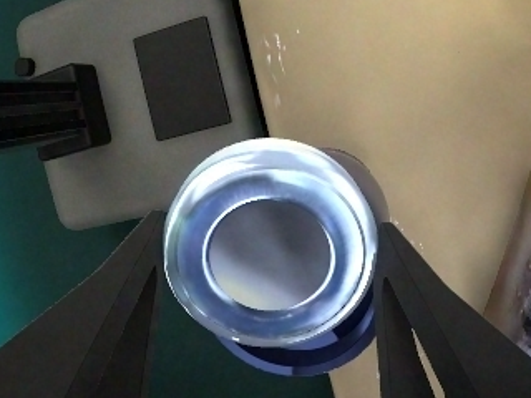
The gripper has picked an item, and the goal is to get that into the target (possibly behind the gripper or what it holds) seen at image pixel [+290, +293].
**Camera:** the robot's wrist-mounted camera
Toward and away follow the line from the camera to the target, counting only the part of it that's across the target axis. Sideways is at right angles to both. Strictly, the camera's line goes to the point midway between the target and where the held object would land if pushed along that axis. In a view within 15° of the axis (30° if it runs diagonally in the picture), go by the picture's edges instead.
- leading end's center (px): (269, 238)
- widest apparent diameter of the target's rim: 169 px
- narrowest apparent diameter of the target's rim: 152 px
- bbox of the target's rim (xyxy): [208, 211, 375, 365]
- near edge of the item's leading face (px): (312, 147)
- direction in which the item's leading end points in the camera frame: [-0.06, -0.25, 0.97]
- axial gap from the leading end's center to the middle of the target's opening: 2.89 cm
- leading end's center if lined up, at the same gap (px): (276, 328)
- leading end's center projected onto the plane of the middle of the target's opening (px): (285, 214)
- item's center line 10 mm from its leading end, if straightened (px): (262, 248)
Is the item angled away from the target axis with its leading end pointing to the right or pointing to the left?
left
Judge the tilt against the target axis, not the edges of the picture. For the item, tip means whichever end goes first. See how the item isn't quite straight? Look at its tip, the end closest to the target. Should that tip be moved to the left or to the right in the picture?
Right
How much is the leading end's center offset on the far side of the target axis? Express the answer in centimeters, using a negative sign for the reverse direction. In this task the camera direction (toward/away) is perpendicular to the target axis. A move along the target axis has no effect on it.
-2.64
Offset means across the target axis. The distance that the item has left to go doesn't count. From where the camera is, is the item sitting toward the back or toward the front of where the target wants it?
front
